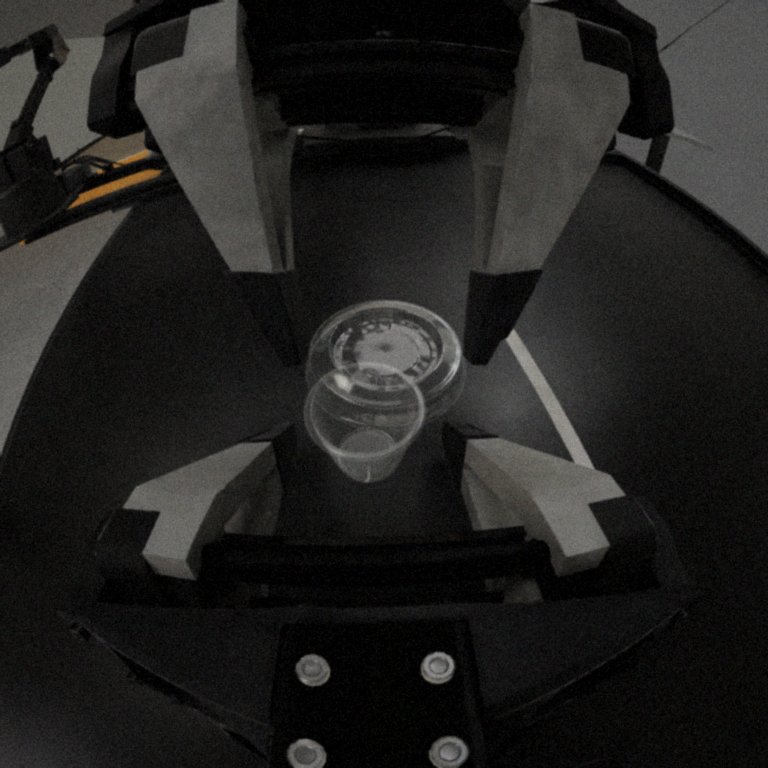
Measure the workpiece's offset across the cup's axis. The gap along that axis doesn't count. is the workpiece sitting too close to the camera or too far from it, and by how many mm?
too close to the camera, 5 mm
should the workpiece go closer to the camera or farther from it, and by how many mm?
farther from the camera, 5 mm
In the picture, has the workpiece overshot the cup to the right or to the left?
It has overshot to the right.
